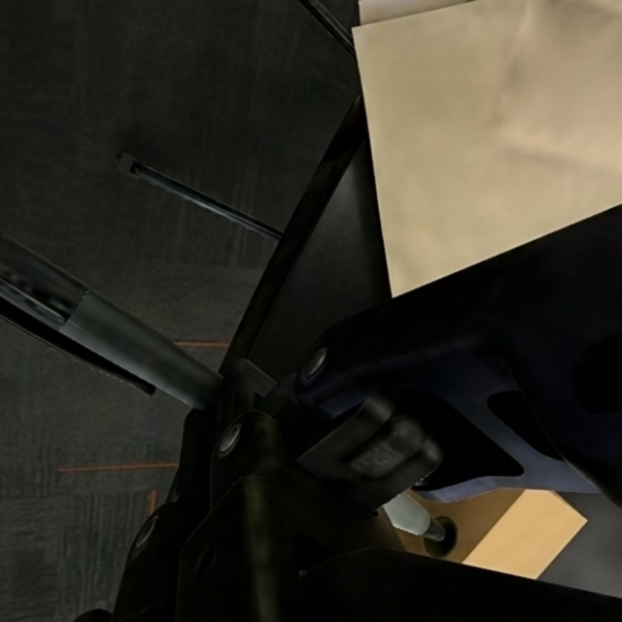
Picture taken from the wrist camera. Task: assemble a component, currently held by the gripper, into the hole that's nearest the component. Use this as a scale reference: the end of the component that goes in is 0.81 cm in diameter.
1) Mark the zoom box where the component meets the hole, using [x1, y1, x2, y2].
[380, 470, 490, 580]
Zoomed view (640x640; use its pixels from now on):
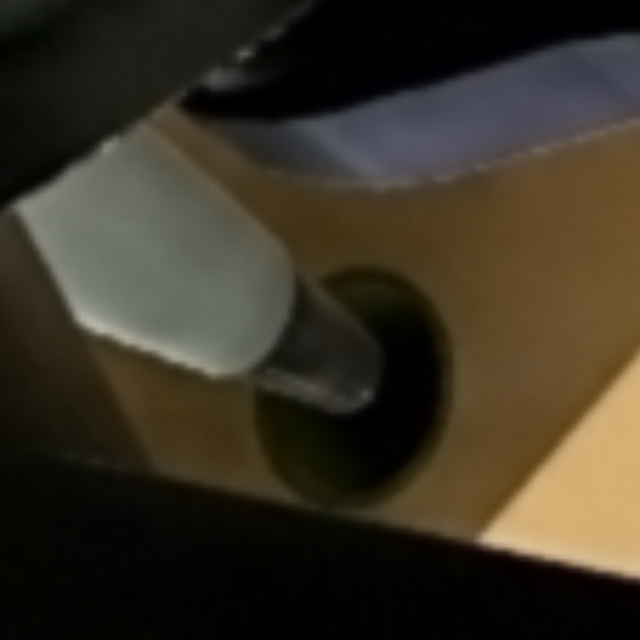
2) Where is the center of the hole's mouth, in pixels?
(352, 387)
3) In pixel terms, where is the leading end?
(352, 373)
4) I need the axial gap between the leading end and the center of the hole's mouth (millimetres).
2.5
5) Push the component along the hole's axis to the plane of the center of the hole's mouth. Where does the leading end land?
(382, 390)
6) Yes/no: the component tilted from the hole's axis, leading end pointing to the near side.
yes
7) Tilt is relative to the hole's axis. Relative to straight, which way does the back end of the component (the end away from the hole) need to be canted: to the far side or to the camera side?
Camera side
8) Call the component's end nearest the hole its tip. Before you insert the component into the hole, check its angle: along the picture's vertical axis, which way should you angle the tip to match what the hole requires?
Up
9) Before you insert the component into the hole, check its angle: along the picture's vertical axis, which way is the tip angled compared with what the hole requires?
Down
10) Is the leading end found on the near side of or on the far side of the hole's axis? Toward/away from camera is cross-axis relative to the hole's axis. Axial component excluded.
near side
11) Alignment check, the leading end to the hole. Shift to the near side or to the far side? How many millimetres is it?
1.7 mm to the far side
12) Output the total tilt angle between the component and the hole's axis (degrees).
6
